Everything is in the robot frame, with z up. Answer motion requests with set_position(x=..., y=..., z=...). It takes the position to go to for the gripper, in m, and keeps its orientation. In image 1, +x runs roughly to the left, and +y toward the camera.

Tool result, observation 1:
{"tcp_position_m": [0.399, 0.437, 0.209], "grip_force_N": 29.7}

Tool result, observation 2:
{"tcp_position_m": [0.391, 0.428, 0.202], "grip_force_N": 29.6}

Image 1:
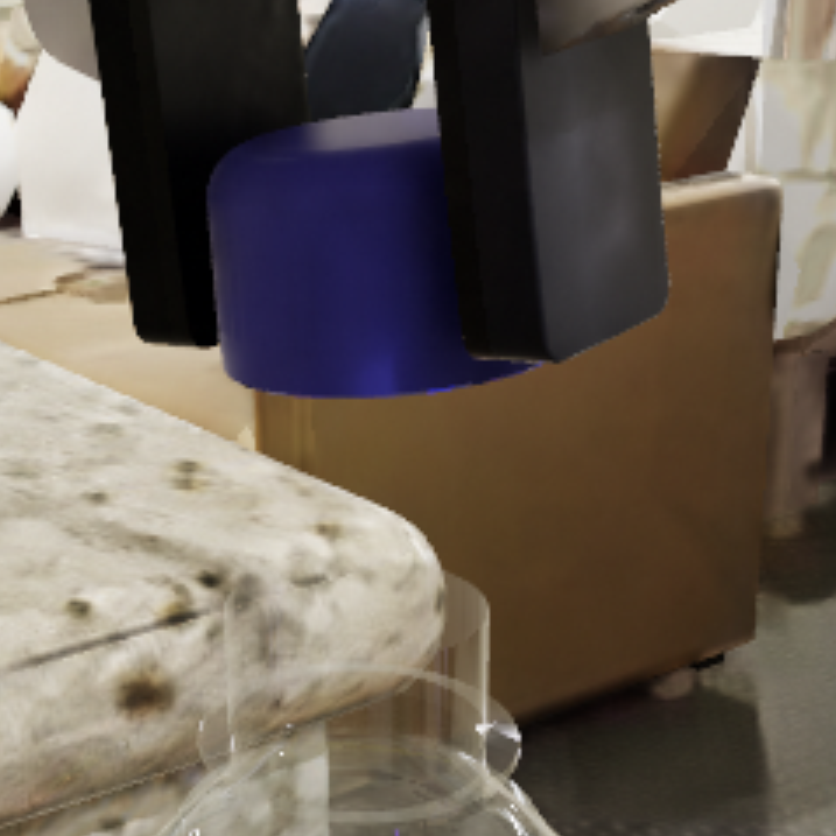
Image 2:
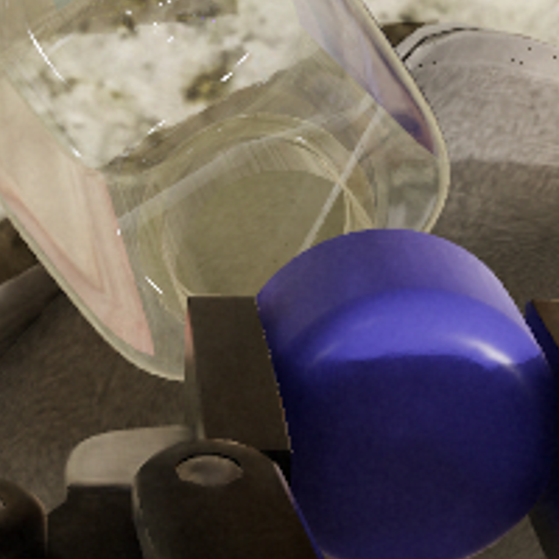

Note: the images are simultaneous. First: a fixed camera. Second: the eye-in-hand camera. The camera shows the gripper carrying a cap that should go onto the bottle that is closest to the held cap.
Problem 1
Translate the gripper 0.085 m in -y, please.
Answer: set_position(x=0.391, y=0.343, z=0.202)
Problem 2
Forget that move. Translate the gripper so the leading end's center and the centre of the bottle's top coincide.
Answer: set_position(x=0.394, y=0.423, z=0.175)
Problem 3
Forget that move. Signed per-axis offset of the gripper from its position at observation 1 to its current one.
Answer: [-0.008, -0.009, -0.007]
